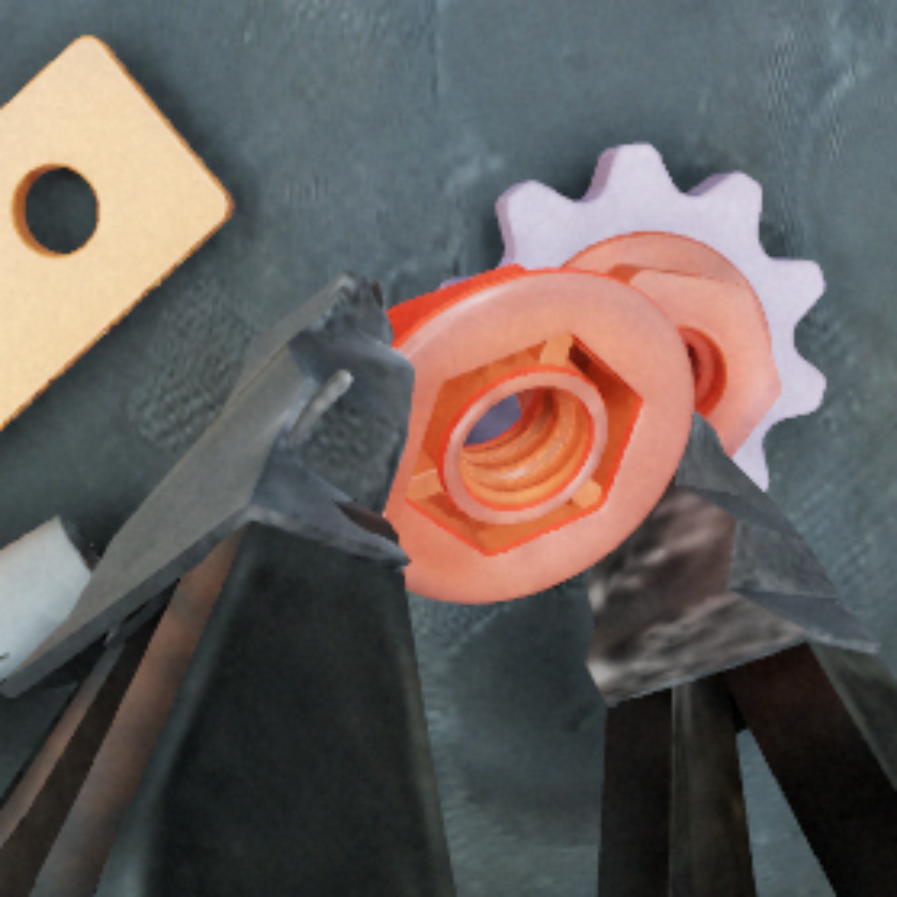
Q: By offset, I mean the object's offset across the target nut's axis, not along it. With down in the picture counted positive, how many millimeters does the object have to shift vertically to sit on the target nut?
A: 2.5 mm
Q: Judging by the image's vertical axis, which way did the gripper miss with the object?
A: Up
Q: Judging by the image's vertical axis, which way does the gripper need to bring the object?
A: Down
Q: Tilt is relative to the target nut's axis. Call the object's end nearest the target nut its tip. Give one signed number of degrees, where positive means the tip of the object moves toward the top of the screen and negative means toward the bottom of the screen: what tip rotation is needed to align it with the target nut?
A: -19
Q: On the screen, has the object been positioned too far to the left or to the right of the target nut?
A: It has been positioned too far to the left.
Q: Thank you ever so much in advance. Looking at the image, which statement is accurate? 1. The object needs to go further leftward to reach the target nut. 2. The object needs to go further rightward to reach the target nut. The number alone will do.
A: 2
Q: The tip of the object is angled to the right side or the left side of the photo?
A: It is angled to the left side.
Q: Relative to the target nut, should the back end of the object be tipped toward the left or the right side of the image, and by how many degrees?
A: Toward the left side, 15 degrees
